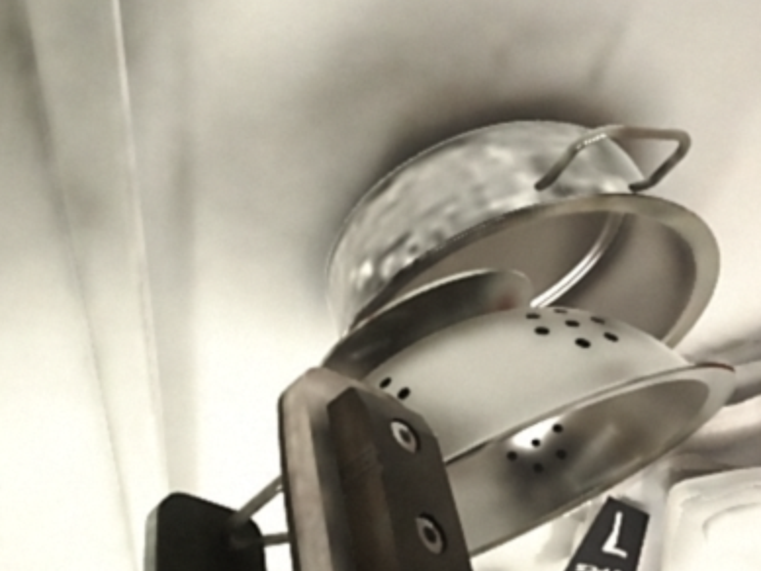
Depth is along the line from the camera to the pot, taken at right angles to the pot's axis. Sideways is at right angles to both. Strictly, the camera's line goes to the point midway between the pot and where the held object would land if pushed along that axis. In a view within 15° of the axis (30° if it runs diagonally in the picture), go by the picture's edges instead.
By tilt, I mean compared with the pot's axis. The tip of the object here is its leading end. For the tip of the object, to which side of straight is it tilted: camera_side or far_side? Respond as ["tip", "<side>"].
["tip", "camera_side"]
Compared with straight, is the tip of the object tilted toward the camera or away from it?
The tip is tilted 12° toward the camera.
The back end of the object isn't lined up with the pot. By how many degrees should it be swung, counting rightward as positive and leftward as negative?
-7°
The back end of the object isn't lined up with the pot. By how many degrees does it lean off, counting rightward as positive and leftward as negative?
+7°
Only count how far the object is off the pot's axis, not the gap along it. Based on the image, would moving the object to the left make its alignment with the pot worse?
Yes
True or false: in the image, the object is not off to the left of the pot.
False
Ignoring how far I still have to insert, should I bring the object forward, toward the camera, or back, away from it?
I should bring it back.
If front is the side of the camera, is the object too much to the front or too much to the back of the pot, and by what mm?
Too much to the front, 27.5 mm.
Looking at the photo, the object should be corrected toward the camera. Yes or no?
No
